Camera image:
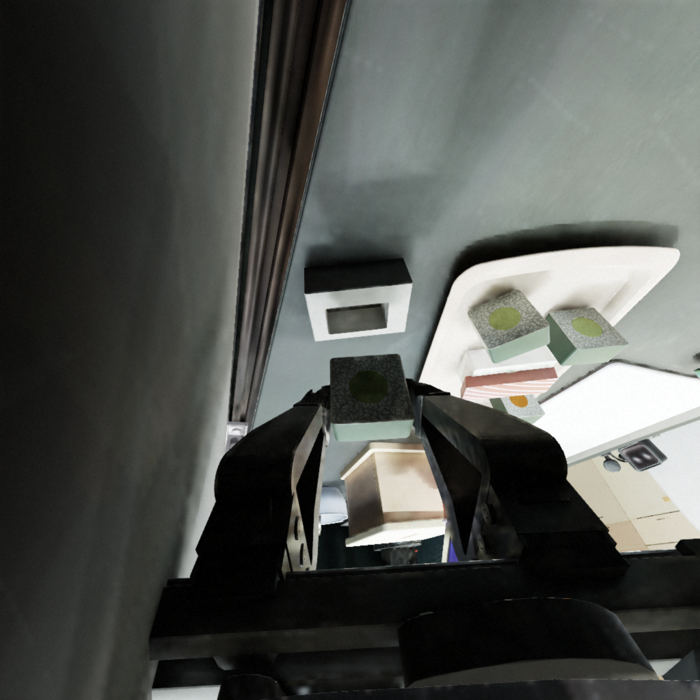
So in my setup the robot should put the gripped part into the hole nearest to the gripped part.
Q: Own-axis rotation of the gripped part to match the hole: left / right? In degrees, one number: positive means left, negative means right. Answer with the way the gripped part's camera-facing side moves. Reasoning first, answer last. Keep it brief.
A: Across its leading end, its midline runs from (331, 368) to (398, 363)
Matched to the hole, that would run from (331, 368) to (398, 364)
So it's rolled about 1° left
=> -1
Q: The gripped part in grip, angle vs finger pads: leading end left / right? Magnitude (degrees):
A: 0°
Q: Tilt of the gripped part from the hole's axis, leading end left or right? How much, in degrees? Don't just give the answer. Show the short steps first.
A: Leading end at (364, 366)
30 mm back along its center line: (369, 417)
If it were straight, that would be at (373, 416)
The difference has a component of 3.9 px left
At about 2.08 px/mm, that's 3.9 / 2.08 = 1.9 mm
Its back end leans asin(1.9 / 30) = 4° that way, so its leading end points right
=> right, 4°
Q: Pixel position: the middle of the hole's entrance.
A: (357, 319)
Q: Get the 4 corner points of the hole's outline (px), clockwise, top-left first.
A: (324, 309), (389, 302), (386, 328), (328, 334)
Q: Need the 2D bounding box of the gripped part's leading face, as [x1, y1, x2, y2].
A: [329, 352, 399, 378]
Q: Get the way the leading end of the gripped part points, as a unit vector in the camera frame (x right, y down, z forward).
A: [-0.04, -0.79, 0.62]
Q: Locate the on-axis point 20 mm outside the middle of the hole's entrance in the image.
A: (361, 343)
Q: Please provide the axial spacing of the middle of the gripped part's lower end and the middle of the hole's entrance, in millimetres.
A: 34.1 mm
